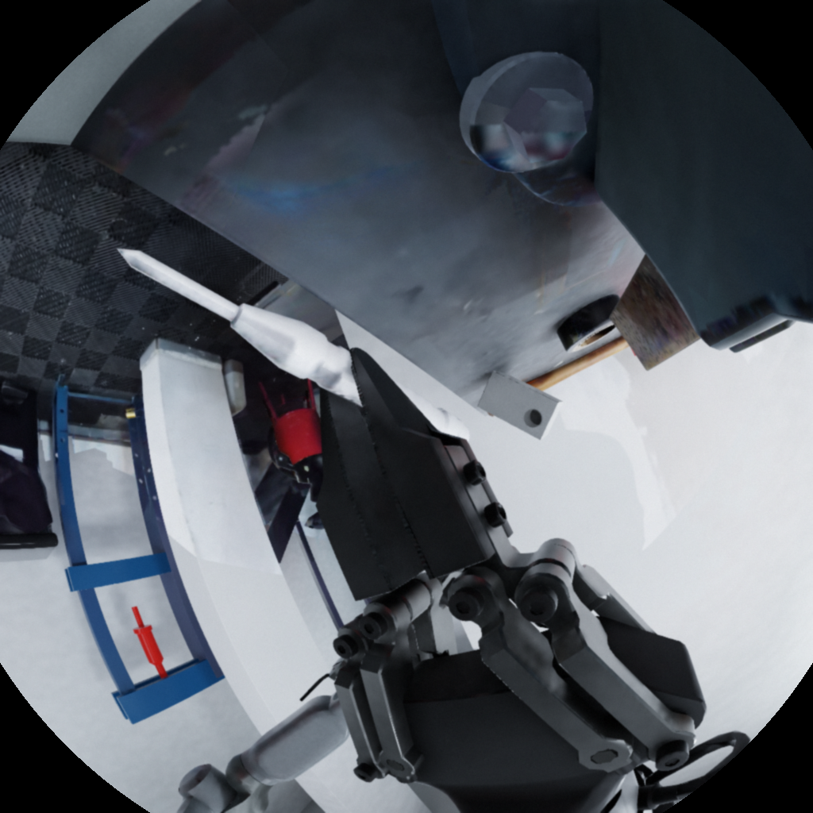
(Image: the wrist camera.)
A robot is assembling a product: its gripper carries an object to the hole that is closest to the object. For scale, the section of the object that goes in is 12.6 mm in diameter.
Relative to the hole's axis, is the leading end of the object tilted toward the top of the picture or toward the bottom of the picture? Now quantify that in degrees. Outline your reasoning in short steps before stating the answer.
Leading end at [460, 438]
50 mm back along its center line: [376, 392]
If it were straight, that would be at [386, 459]
The difference has a component of 65.0 px toward the top of the picture
At about 3.49 px/mm, that's 65.0 / 3.49 = 18.6 mm
Its rear end leans asin(18.6 / 50) = 22° that way, so its leading end points toward the bottom of the picture
Final answer: Down, 22°
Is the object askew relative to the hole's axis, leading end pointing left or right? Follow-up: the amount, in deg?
Right, 8°
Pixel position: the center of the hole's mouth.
[532, 418]
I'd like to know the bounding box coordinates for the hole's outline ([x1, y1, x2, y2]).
[523, 409, 541, 427]
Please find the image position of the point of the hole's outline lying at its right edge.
[541, 418]
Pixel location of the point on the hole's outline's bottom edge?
[532, 427]
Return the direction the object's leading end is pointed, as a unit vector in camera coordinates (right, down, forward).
[0.62, 0.34, 0.71]
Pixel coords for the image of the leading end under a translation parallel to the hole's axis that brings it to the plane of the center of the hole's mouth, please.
[532, 416]
